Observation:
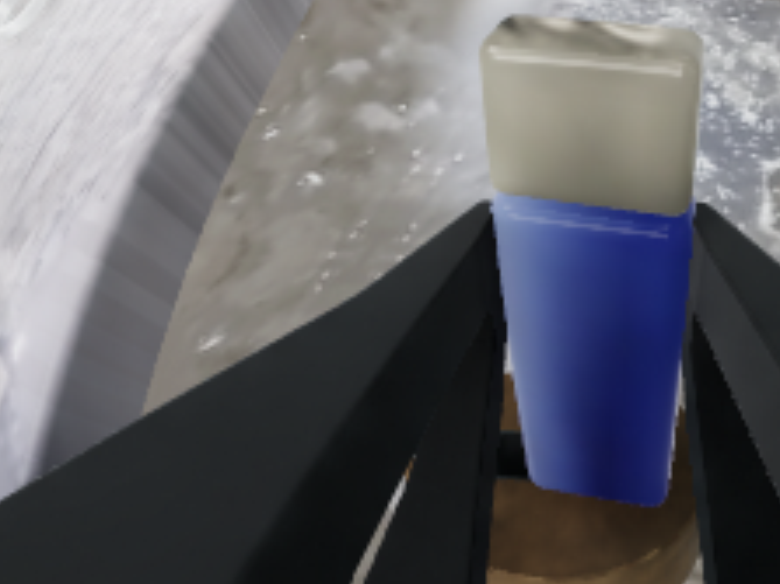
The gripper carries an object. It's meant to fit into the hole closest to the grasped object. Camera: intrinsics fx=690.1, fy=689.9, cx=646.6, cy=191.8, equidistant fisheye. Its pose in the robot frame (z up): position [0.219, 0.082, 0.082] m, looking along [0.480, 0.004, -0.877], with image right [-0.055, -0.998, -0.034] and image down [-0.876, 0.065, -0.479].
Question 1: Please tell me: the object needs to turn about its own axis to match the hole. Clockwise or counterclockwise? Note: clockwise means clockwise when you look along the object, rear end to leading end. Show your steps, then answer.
Across its leading end, its midline runs from [535, 466] to [666, 488]
Matched to the hole, that would run from [533, 476] to [666, 478]
So it's rolled about 11° clockwise
=> Counterclockwise
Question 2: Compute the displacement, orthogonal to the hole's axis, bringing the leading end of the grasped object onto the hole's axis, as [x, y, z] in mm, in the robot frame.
[5.5, 8.1, -3.4]
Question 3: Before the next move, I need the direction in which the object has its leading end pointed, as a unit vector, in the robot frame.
[-0.46, 0.10, -0.88]
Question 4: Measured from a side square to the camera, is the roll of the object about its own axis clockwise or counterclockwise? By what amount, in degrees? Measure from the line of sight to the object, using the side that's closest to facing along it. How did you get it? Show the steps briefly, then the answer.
Across its leading end, its midline runs from [535, 466] to [666, 488]
Square to the camera, that would run from [533, 477] to [666, 477]
So it's rolled about 12° clockwise
=> Clockwise, 12°
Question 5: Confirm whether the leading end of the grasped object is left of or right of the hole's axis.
Right
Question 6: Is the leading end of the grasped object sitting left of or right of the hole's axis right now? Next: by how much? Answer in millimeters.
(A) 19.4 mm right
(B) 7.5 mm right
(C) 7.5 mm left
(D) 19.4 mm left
B
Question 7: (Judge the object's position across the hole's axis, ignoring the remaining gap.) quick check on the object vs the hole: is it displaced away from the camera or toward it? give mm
toward the camera, 7.1 mm
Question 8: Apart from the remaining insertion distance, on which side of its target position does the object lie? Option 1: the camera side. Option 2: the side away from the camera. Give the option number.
1
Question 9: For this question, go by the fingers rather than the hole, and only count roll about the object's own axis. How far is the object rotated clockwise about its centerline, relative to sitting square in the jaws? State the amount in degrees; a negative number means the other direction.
12
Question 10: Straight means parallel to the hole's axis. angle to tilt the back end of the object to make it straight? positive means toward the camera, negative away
-10°
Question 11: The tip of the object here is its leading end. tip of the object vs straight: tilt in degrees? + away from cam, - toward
+10°
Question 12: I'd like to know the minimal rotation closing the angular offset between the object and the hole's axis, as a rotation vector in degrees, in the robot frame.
[0, 10, 1]
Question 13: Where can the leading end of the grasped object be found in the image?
[600, 478]
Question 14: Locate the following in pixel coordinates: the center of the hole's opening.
[557, 456]
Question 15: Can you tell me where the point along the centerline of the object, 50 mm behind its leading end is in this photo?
[600, 258]
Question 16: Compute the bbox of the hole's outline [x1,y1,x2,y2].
[489, 433, 625, 479]
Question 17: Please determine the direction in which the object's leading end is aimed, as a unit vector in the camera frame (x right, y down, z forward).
[-0.05, 0.83, 0.55]
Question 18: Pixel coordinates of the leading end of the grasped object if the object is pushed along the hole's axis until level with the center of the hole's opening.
[600, 482]
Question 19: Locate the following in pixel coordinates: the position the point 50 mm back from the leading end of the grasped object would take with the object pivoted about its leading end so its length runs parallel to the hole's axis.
[597, 221]
